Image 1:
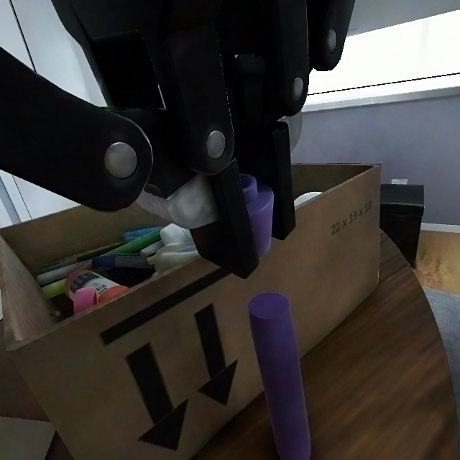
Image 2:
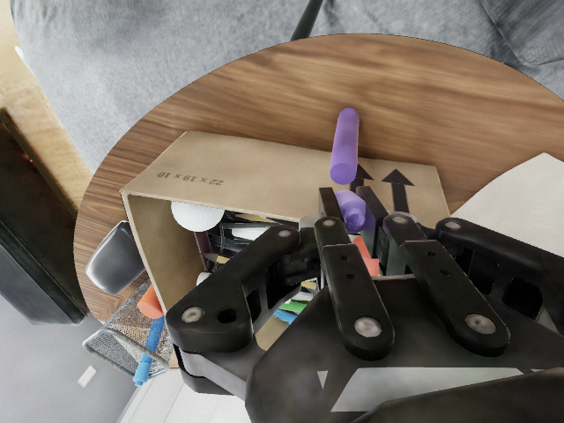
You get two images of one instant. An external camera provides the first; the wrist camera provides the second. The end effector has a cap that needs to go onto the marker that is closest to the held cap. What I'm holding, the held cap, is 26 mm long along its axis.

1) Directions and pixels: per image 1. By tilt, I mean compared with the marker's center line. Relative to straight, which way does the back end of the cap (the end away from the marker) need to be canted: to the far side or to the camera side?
Far side

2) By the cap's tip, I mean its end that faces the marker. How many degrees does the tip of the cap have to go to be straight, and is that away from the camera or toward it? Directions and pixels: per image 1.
23°, toward the camera

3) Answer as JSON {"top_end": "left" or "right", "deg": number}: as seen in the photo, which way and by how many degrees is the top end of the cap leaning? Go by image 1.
{"top_end": "right", "deg": 3}

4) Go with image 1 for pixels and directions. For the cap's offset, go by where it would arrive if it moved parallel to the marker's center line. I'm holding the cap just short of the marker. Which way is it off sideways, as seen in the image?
Left.

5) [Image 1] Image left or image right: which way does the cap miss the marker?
Image left
